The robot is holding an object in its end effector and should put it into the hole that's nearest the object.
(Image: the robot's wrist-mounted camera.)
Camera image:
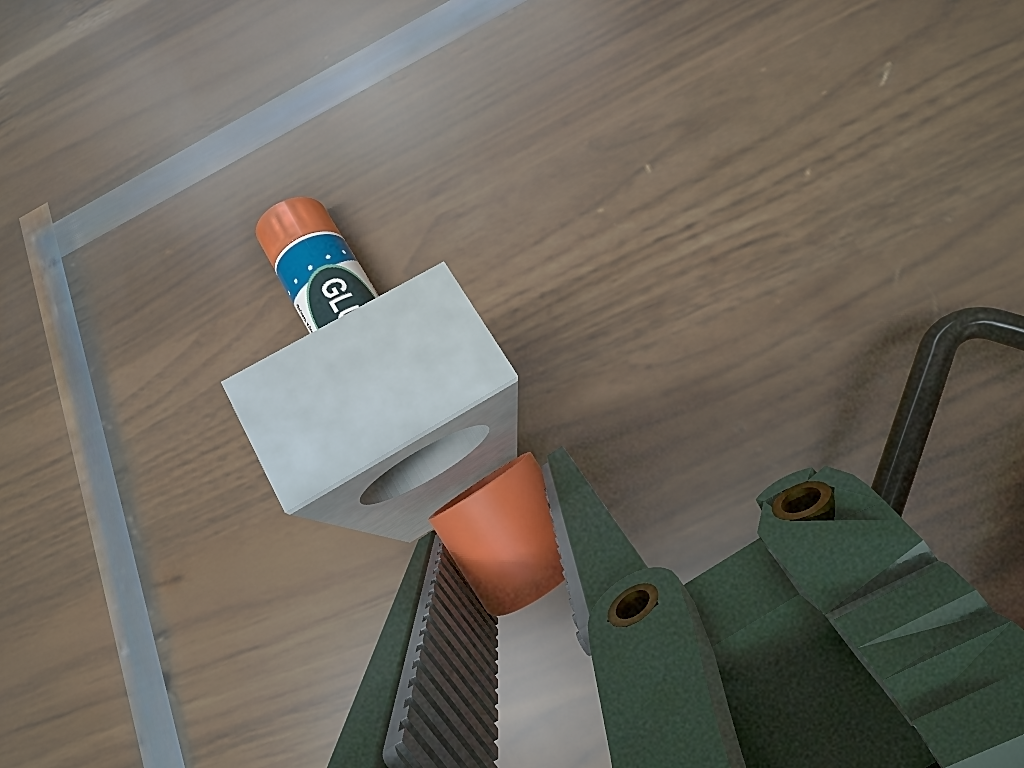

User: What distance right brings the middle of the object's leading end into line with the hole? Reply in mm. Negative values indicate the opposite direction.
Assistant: -7.4

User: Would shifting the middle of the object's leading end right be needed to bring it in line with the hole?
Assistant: no

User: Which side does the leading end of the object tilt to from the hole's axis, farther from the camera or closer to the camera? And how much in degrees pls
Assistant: 12 degrees closer

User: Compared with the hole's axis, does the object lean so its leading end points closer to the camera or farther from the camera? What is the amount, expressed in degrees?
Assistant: 12 degrees closer

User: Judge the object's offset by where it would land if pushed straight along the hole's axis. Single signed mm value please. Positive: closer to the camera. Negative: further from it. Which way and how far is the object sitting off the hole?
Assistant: -21.1

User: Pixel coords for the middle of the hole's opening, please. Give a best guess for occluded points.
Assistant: (426, 465)

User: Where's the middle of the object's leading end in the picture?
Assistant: (479, 484)

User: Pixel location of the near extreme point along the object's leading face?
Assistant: (483, 486)

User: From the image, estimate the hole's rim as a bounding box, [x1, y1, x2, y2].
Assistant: [359, 425, 489, 504]

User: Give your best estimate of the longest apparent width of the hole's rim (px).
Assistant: 148

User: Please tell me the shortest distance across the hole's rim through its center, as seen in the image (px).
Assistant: 31

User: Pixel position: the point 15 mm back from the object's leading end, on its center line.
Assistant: (515, 540)

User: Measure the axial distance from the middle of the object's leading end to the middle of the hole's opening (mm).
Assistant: 5.4

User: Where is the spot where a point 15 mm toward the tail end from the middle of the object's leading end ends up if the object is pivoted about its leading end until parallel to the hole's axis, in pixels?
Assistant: (514, 542)

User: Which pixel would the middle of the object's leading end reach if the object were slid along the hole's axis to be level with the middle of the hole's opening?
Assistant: (467, 464)

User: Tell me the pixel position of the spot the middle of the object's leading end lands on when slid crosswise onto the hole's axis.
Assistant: (440, 489)
